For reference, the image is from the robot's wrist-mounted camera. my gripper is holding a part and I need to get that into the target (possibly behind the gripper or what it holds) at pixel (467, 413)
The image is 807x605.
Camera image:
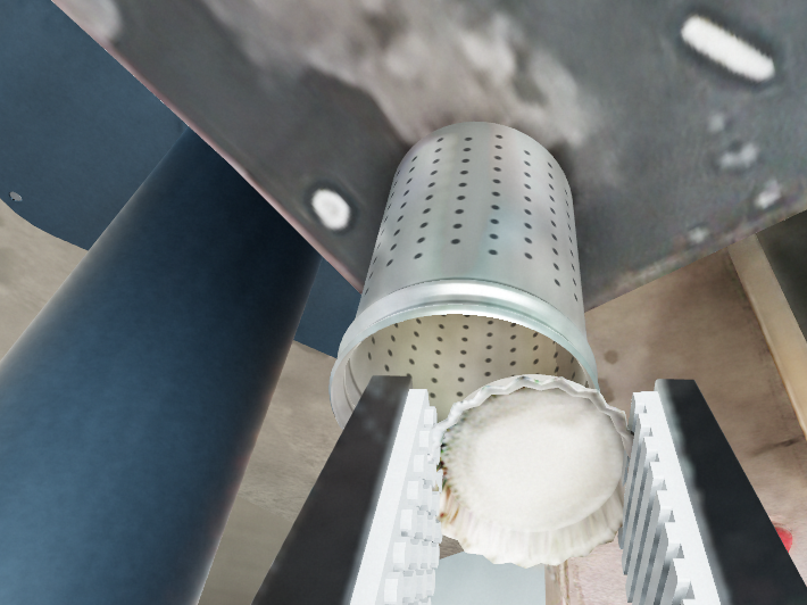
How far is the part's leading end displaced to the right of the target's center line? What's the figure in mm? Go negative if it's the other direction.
9.1

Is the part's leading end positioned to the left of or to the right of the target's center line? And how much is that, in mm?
right, 9.1 mm

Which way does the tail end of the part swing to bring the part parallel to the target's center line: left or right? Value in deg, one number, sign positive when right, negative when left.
1

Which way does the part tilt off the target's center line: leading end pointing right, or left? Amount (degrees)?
right, 1 degree

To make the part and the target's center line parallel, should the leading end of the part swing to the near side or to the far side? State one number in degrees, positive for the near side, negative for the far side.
20

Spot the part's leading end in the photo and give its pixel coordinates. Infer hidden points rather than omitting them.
(532, 456)

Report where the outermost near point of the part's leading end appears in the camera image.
(538, 370)

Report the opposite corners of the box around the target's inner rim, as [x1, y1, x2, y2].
[333, 314, 596, 485]

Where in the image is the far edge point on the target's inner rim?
(470, 485)

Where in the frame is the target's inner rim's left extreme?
(334, 409)

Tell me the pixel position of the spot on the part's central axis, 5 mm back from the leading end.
(532, 478)

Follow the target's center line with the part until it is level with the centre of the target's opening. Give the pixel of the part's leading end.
(531, 413)
